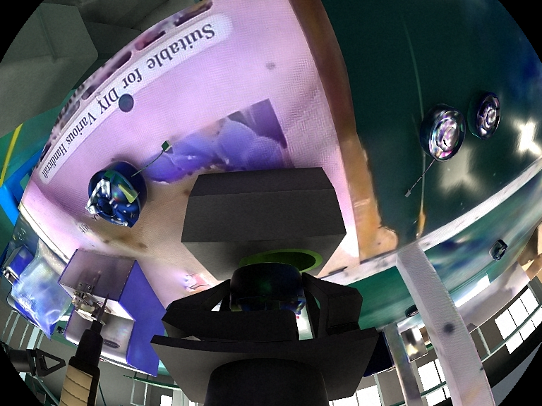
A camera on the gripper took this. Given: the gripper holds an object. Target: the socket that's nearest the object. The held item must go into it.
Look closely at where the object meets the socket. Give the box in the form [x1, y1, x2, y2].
[140, 130, 330, 320]
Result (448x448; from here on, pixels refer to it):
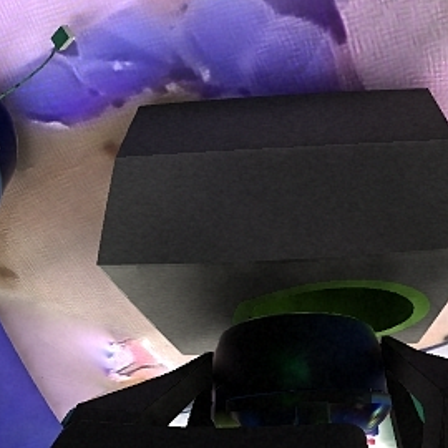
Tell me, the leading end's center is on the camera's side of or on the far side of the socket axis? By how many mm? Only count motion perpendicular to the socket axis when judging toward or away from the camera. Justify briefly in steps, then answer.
Leading end at (296, 333), socket at (331, 318)
Gap along the axis ≈ 7.3 mm
Pushed straight in, it lands at (296, 314)
Its miss has a component of 6.1 px towards the camera
Scale that way ≈ 0.79 px/mm
Offset = 6.1 / 0.79 = 7.7 mm
Final answer: camera's side, 7.7 mm
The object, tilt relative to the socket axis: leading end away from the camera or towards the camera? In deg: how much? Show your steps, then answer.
If it were straight, the object would be seen about 74° from end-on
It's seen about 74° from end-on
Its rear end leans 74 - 74 = 0°
Final answer: 0°
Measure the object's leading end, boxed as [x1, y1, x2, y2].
[221, 309, 370, 350]
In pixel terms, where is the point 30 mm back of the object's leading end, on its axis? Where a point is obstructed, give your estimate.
(301, 412)
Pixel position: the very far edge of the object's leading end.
(300, 350)
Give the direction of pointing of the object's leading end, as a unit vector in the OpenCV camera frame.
[-0.06, -0.83, 0.56]
